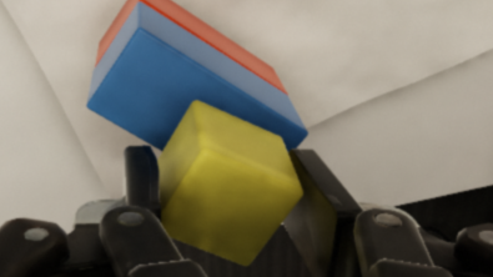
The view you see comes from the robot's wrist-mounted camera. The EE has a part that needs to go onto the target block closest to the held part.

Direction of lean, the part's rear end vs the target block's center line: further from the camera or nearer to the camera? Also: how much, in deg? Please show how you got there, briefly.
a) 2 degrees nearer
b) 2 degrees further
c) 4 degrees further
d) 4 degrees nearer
Leading end at (214, 154)
20 mm back along its center line: (223, 195)
If it were straight, that would be at (223, 190)
The difference has a component of 4.4 px further from the camera
At about 3.27 px/mm, that's 4.4 / 3.27 = 1.3 mm
Its rear end leans asin(1.3 / 20) = 4° that way, so its leading end points nearer to the camera
Answer: c

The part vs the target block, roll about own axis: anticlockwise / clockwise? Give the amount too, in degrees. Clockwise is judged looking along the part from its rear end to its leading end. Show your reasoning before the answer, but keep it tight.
Across its leading end, its midline runs from (170, 135) to (257, 172)
Matched to the target block, that would run from (173, 130) to (254, 176)
So it's rolled about 7° anticlockwise
Answer: 7 degrees anticlockwise

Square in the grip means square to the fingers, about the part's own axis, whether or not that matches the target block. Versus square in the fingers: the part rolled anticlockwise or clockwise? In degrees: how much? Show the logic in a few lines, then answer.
Across its leading end, its midline runs from (170, 135) to (257, 172)
Square in the fingers, that would run from (164, 152) to (264, 155)
So it's rolled about 24° clockwise
Answer: 24 degrees clockwise

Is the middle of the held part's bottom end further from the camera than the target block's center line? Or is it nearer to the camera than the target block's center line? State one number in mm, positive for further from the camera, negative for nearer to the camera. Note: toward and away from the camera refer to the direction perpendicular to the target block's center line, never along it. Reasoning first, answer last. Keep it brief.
Leading end at (214, 154), target block at (198, 121)
Gap along the axis ≈ 2.4 mm
Pushed straight on, it lands at (213, 150)
Its miss has a component of 31.9 px further from the camera
Scale that way ≈ 3.09 px/mm
Offset = 31.9 / 3.09 = 10.3 mm
Answer: 10.3

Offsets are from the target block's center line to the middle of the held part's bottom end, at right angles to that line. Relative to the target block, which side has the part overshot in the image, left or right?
Right

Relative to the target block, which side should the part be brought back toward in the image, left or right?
Left
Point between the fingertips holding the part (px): (216, 175)
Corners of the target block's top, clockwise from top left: (138, 25), (311, 133), (250, 204), (84, 108)
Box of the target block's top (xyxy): [84, 25, 311, 204]
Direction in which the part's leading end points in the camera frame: [0.01, -0.50, 0.86]
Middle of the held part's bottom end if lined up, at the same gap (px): (199, 124)
